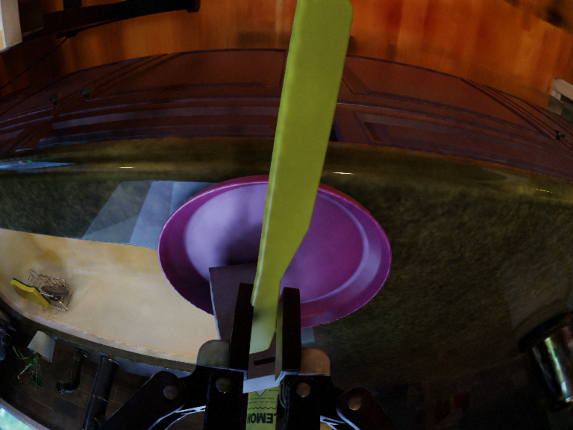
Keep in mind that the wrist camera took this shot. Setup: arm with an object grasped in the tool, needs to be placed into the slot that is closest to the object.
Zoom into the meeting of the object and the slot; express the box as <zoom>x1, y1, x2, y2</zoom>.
<zoom>200, 280, 300, 380</zoom>
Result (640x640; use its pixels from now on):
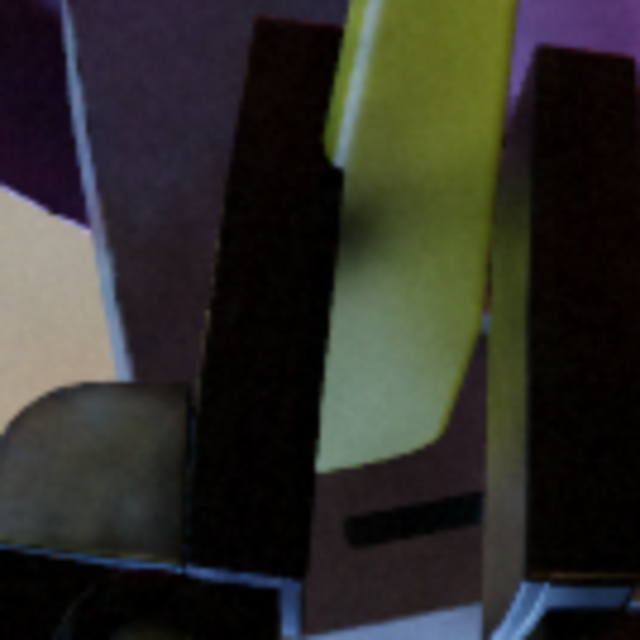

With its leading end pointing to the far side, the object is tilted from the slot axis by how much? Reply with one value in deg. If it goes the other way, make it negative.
+1

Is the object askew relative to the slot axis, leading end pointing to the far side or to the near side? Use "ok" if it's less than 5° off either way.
ok

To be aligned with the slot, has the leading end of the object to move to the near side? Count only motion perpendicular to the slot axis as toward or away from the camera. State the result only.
no

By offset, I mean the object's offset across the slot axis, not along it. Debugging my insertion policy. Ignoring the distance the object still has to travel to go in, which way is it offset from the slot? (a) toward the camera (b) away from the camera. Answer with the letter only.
a

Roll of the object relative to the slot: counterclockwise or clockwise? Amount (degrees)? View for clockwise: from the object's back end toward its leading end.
2° counterclockwise

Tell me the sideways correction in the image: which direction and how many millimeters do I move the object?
Right, 7.2 mm

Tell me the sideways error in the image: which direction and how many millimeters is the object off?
Left, 7.2 mm
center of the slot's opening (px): (420, 519)
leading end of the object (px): (364, 451)
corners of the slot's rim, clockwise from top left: (339, 518), (491, 488), (500, 520), (348, 550)
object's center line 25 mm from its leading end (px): (382, 354)
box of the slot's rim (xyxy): [339, 488, 500, 550]
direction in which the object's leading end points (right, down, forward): [-0.15, 0.73, 0.67]
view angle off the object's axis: 19°
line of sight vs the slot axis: 19°
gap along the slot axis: 25.2 mm
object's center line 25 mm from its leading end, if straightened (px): (389, 348)
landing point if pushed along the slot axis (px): (346, 529)
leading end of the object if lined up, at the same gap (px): (448, 440)
